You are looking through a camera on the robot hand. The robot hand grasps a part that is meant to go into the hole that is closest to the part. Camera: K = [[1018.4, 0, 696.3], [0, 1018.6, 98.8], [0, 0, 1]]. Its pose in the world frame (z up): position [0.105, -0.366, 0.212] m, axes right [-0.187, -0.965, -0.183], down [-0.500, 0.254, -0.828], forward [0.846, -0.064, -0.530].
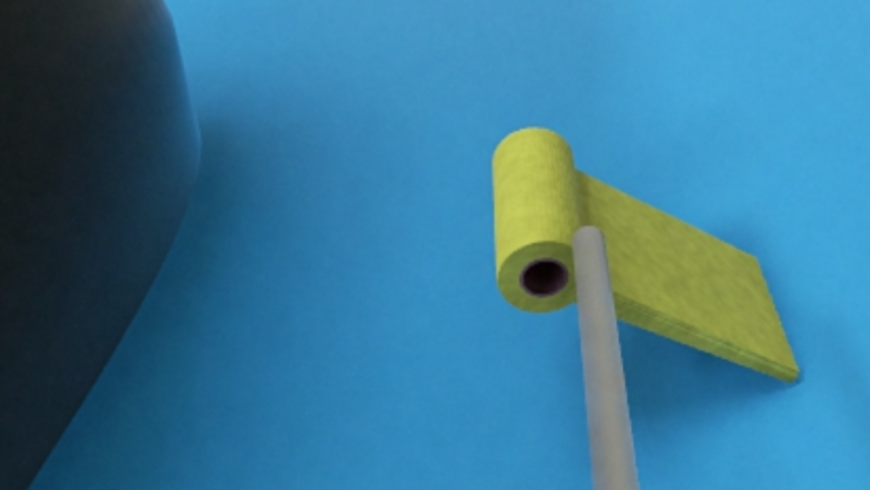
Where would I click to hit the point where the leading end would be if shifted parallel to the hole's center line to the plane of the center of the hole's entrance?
(587, 234)
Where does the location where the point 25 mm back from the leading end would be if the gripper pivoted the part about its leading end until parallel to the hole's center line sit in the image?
(603, 332)
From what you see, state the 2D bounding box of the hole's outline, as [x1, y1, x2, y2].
[523, 261, 565, 294]
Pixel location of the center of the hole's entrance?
(544, 277)
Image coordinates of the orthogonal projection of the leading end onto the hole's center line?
(544, 282)
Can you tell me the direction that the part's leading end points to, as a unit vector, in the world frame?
[0.99, -0.01, -0.10]
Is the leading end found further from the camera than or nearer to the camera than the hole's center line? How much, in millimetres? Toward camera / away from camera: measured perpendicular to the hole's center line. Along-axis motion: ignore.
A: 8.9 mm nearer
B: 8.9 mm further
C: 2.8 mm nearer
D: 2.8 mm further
A
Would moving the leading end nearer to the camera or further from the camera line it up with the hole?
further
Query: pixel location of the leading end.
(588, 238)
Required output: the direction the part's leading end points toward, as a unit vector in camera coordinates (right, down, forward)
[-0.16, -0.42, 0.89]
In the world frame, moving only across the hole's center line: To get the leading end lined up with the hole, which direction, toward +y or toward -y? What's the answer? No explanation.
+y
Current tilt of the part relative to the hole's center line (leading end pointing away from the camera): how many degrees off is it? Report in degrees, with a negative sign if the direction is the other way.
+6
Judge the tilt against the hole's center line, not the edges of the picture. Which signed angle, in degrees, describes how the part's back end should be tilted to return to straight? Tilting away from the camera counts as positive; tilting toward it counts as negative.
+6°
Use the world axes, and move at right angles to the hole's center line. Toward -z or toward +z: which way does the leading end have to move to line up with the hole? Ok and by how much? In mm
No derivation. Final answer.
-z, 7.4 mm
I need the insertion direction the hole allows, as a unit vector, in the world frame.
[1.00, 0.00, 0.00]
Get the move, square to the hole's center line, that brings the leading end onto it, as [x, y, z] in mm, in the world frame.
[0.0, 10.3, -7.4]
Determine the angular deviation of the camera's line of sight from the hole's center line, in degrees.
40°
